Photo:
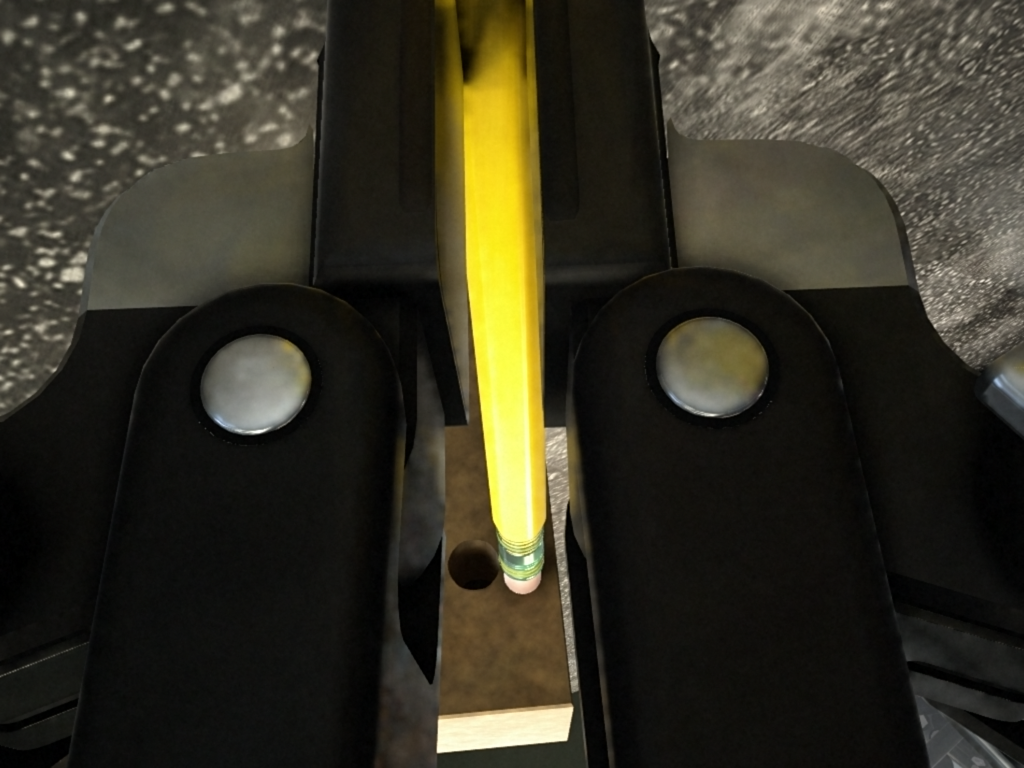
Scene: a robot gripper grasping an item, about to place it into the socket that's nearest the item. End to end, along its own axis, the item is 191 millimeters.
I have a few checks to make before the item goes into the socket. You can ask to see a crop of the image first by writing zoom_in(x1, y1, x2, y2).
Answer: zoom_in(400, 430, 640, 670)
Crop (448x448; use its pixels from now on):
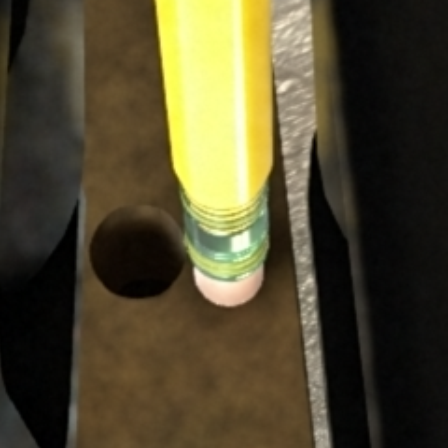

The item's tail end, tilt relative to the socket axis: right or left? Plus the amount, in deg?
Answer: 0°

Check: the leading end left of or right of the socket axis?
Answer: right

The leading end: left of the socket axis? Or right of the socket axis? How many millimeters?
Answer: 8.1 mm right

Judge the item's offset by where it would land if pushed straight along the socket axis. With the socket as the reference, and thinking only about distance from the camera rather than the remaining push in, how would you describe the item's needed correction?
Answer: Further from the camera

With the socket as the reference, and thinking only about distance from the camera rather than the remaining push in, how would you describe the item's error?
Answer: Closer to the camera than the target

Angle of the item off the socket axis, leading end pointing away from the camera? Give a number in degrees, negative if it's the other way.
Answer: -5

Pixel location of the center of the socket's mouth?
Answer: [138, 251]

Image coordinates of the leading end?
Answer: [229, 276]

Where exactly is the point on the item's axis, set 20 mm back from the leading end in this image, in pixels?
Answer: [224, 187]

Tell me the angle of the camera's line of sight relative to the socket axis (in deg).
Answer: 17

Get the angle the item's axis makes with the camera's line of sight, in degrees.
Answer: 21

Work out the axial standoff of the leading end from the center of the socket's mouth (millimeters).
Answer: 1.5

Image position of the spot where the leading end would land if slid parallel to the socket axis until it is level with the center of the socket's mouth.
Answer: [229, 280]
